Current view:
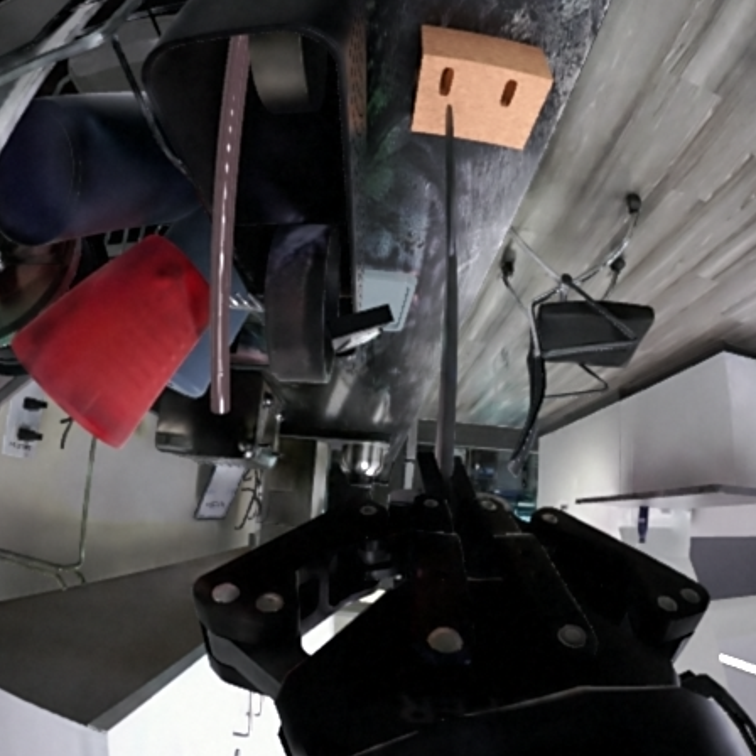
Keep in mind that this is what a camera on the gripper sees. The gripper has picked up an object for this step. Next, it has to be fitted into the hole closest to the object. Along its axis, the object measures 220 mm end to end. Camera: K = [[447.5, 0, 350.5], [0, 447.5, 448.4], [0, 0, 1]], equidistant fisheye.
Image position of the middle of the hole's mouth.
(446, 82)
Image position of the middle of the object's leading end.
(448, 107)
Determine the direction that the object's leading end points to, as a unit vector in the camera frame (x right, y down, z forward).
[0.09, -0.99, 0.13]
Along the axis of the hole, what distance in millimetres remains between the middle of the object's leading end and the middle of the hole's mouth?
29.1 mm
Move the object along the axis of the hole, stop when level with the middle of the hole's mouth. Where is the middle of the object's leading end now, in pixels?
(446, 79)
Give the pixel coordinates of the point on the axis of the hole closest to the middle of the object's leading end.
(448, 110)
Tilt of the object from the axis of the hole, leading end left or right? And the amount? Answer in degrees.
0°
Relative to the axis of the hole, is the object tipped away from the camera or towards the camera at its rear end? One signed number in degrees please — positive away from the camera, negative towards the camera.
0
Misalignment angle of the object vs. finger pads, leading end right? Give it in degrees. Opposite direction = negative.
2
